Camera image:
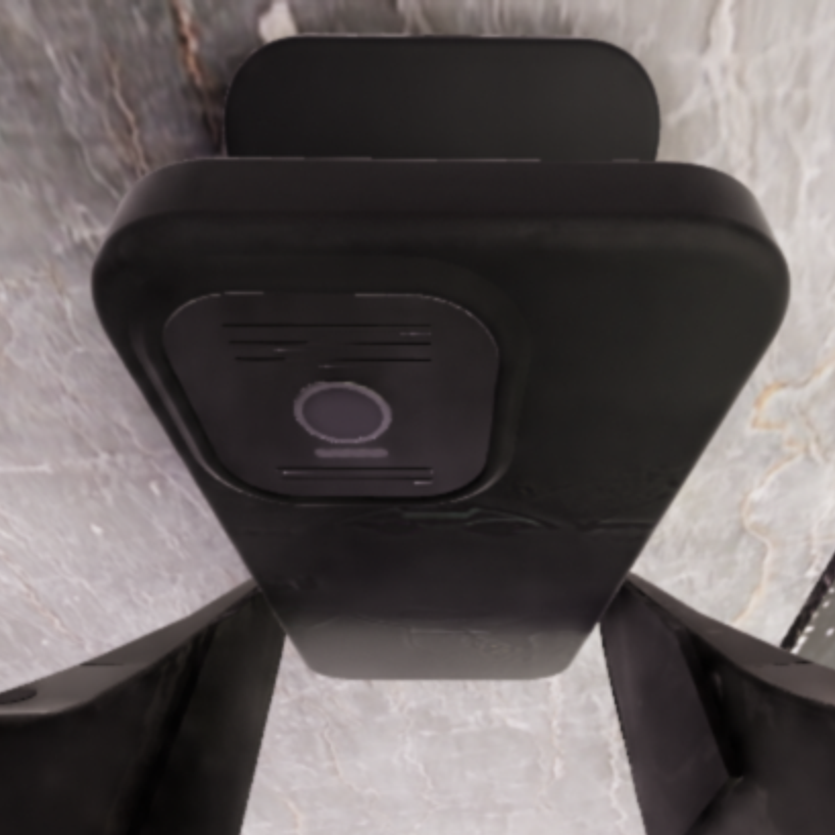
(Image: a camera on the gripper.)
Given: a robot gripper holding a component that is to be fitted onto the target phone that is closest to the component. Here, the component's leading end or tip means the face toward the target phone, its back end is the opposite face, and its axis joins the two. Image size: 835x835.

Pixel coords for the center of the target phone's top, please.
(439, 442)
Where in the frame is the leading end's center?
(439, 522)
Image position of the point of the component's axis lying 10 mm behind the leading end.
(438, 567)
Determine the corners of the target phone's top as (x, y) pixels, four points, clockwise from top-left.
(210, 46), (674, 50), (557, 644), (319, 643)
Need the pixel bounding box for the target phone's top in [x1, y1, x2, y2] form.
[210, 46, 674, 644]
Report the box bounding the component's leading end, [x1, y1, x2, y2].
[68, 150, 814, 643]
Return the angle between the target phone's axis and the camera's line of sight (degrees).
33.9
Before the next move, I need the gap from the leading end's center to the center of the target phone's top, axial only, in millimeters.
24.7
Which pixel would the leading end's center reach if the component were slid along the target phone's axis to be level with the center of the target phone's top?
(439, 453)
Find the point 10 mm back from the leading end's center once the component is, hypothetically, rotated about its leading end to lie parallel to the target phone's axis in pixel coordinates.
(438, 557)
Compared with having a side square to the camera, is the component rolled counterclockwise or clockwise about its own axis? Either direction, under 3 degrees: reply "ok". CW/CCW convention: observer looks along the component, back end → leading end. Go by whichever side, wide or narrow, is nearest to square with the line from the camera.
ok
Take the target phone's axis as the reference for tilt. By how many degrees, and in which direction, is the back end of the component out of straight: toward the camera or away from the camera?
19.3°, away from the camera
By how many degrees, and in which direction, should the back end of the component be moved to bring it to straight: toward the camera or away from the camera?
19.3°, toward the camera
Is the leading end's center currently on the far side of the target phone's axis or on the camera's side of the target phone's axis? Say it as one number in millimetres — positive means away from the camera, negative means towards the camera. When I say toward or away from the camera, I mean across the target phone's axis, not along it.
+3.1
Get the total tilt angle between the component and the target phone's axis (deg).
19.3
